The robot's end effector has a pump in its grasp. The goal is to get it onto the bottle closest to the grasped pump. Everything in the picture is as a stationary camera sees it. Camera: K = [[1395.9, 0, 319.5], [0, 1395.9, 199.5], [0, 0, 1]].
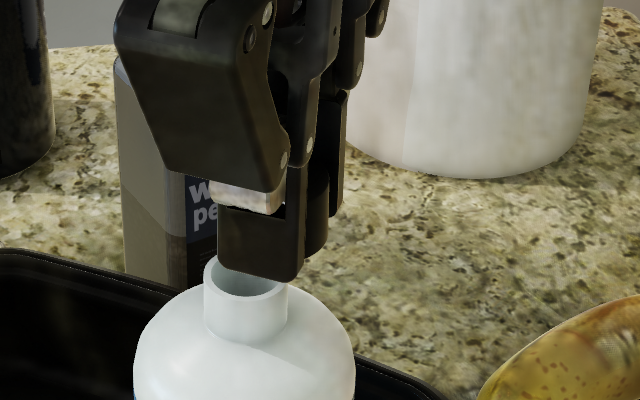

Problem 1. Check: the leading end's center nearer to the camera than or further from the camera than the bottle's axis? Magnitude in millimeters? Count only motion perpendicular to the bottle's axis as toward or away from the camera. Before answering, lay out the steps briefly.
Leading end at (277, 233), bottle at (246, 273)
Gap along the axis ≈ 19.1 mm
Pushed straight on, it lands at (276, 288)
Its miss has a component of 14.7 px nearer to the camera
Scale that way ≈ 2.25 px/mm
Offset = 14.7 / 2.25 = 6.5 mm
Answer: Nearer, 6.5 mm
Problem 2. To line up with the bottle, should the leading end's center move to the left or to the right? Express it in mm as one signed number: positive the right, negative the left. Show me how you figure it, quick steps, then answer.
Leading end at (277, 233), bottle at (246, 273)
Gap along the axis ≈ 19.1 mm
Pushed straight on, it lands at (276, 288)
Its miss has a component of 30.1 px to the right
Scale that way ≈ 3.56 px/mm
Offset = 30.1 / 3.56 = 8.5 mm
Answer: -8.5
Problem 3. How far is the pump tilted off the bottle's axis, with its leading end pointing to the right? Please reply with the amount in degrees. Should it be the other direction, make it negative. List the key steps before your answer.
Leading end at (277, 233)
30 mm back along its center line: (277, 140)
If it were straight, that would be at (278, 141)
The difference has a component of 1.2 px to the left
At about 3.87 px/mm, that's 1.2 / 3.87 = 0.3 mm
Its back end leans asin(0.3 / 30) = 1° that way, so its leading end points to the right
Answer: 1
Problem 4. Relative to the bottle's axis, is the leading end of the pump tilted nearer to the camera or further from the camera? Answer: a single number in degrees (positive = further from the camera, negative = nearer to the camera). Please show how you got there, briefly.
If it were straight, the pump would be seen about 53° from end-on
It's seen about 54° from end-on
Its back end leans 54 - 53 = 1° further from the camera, so its leading end points nearer to the camera
Answer: -1
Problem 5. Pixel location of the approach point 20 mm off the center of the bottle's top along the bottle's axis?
(246, 216)
